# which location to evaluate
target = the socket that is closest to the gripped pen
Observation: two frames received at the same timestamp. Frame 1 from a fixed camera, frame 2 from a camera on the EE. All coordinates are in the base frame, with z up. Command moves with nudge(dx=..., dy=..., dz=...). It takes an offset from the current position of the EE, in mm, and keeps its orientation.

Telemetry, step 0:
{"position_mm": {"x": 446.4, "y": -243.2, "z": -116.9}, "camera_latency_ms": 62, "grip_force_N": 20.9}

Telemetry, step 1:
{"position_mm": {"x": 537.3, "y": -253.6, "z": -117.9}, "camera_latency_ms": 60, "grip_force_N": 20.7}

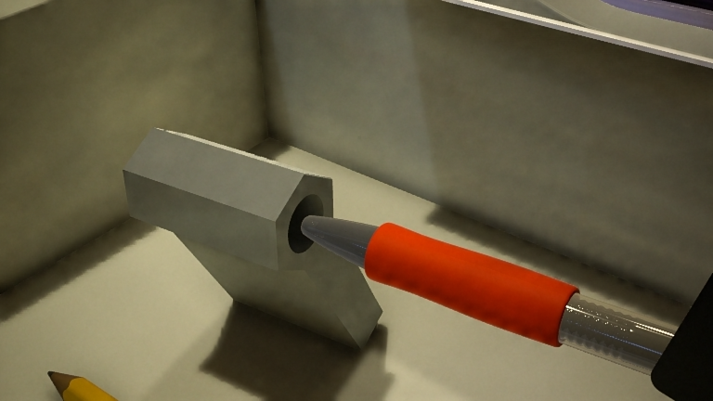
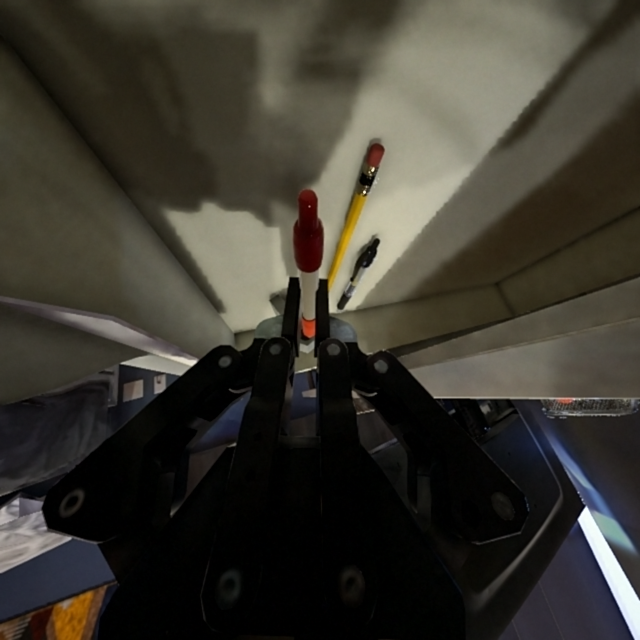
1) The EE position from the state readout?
{"x": 537.3, "y": -253.6, "z": -117.9}
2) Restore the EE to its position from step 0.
nudge(dx=-90.9, dy=10.4, dz=1.0)
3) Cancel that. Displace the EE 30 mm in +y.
nudge(dx=0.0, dy=30.0, dz=0.0)
